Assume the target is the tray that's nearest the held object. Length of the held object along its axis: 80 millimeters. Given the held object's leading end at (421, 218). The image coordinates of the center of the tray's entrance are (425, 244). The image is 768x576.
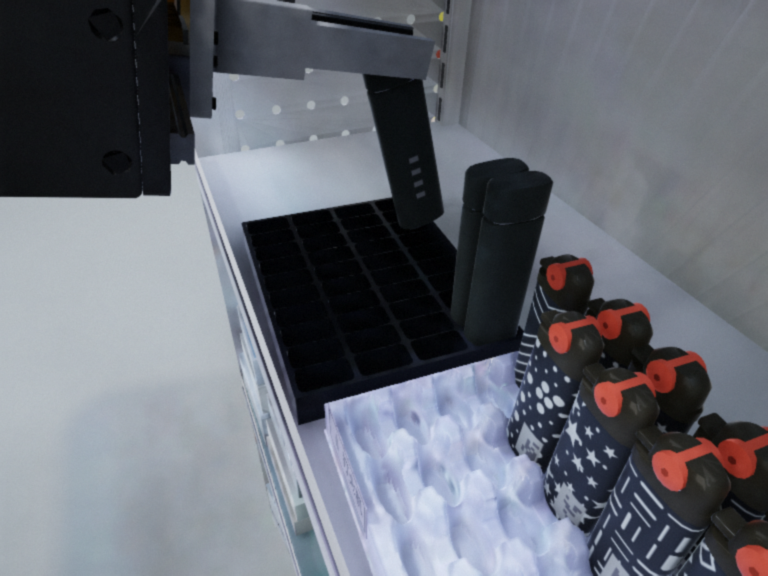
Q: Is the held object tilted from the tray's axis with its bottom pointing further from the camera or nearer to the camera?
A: further
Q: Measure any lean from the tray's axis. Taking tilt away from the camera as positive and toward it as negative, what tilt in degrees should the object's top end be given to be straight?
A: +7°
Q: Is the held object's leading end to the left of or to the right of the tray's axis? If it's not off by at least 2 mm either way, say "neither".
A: left
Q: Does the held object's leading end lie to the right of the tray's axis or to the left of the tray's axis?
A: left
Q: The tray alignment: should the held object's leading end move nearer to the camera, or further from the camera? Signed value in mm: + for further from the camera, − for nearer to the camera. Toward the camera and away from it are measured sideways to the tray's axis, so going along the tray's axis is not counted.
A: 1.2
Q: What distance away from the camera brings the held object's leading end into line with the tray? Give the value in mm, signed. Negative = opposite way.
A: 1.2
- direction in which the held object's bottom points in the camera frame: [0.21, 0.69, 0.69]
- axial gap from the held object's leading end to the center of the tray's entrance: 15.3 mm
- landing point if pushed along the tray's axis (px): (419, 245)
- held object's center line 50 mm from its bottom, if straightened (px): (429, 114)
